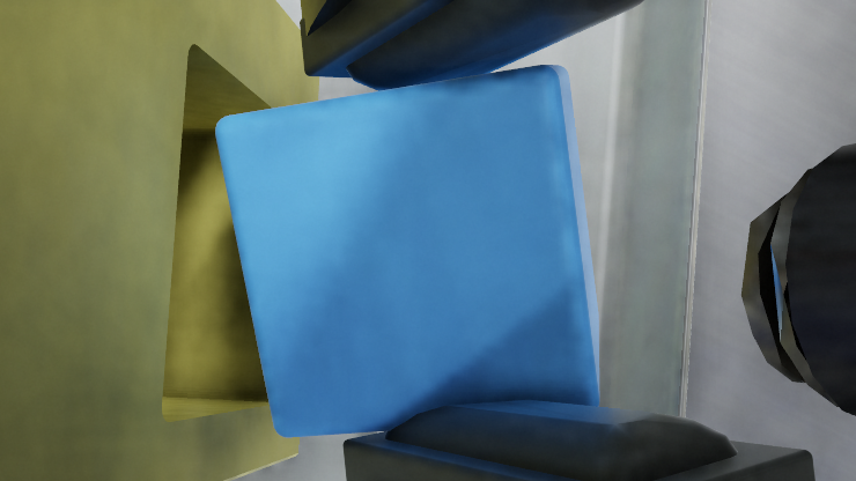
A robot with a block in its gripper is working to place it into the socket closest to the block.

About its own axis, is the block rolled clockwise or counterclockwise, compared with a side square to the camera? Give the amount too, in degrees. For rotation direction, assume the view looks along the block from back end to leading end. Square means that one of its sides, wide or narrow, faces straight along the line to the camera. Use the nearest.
Counterclockwise, 10°

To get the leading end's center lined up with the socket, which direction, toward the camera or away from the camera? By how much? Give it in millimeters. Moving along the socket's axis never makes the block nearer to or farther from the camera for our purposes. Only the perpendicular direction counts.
Toward, 0.3 mm

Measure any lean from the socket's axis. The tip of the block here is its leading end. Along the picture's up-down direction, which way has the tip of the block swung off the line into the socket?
Downward

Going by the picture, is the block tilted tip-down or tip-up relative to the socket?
tip-down

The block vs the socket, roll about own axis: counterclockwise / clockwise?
Counterclockwise

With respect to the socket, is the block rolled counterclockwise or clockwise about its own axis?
Counterclockwise

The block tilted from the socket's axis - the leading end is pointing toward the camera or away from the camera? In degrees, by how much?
Away, 3°

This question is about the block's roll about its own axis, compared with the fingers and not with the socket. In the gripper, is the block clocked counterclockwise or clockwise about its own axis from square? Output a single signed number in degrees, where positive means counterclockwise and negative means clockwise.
13

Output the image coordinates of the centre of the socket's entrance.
(244, 248)

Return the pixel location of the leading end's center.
(294, 253)

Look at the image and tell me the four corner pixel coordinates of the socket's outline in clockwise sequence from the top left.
(189, 38), (300, 131), (284, 402), (160, 423)

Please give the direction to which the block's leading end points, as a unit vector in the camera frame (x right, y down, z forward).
[-0.97, 0.11, 0.22]

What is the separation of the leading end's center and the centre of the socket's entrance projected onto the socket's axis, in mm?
6.8 mm

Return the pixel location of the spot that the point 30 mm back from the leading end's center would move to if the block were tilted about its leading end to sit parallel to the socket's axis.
(525, 258)

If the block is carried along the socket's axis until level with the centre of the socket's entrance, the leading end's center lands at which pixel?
(244, 252)

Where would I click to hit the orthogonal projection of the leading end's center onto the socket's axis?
(294, 249)
